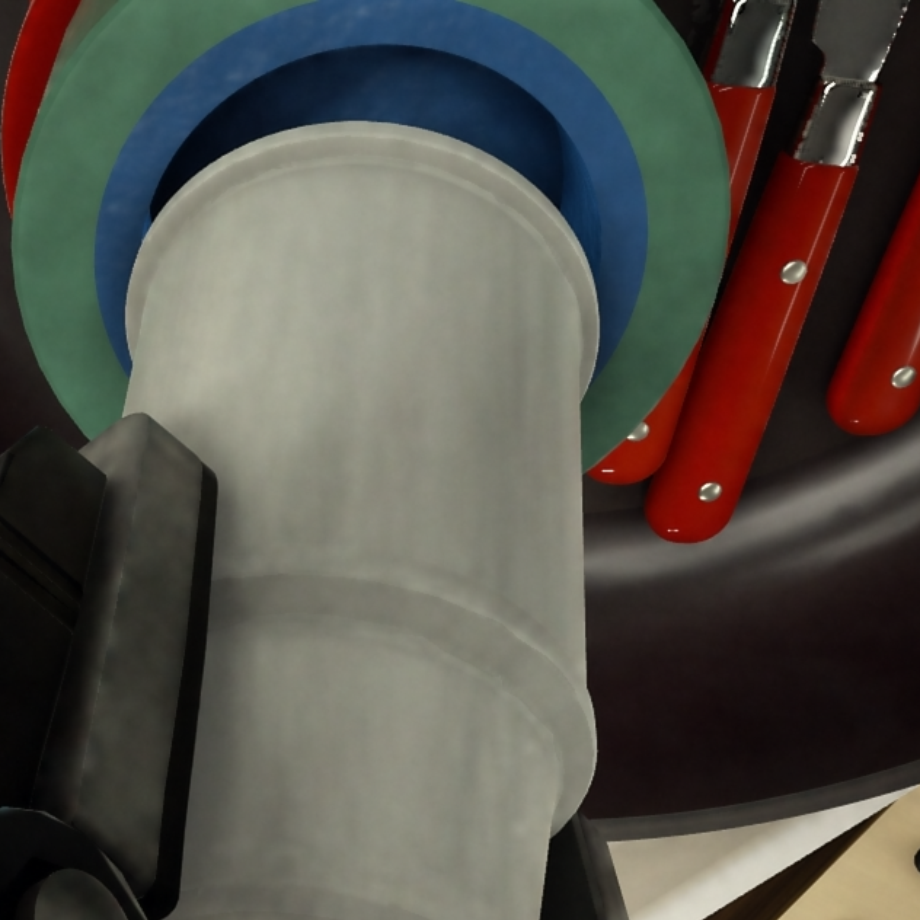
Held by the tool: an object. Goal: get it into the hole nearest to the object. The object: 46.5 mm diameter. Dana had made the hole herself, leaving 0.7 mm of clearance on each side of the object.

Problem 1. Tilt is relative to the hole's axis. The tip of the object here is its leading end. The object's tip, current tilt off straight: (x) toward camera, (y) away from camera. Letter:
x
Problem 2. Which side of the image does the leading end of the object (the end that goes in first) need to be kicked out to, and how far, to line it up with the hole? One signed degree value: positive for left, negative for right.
9°
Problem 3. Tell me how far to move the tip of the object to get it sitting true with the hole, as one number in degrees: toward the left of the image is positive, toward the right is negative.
9°
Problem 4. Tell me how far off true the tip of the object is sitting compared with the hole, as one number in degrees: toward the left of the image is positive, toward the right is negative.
-9°
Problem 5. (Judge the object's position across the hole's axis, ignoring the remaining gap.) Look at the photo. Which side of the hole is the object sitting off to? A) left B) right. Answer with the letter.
A
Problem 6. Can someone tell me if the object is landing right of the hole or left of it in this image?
It's landing left of it.
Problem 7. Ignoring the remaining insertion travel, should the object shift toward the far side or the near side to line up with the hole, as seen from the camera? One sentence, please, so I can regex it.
It should shift toward the near side.
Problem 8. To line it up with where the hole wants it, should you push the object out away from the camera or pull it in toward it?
Pull in
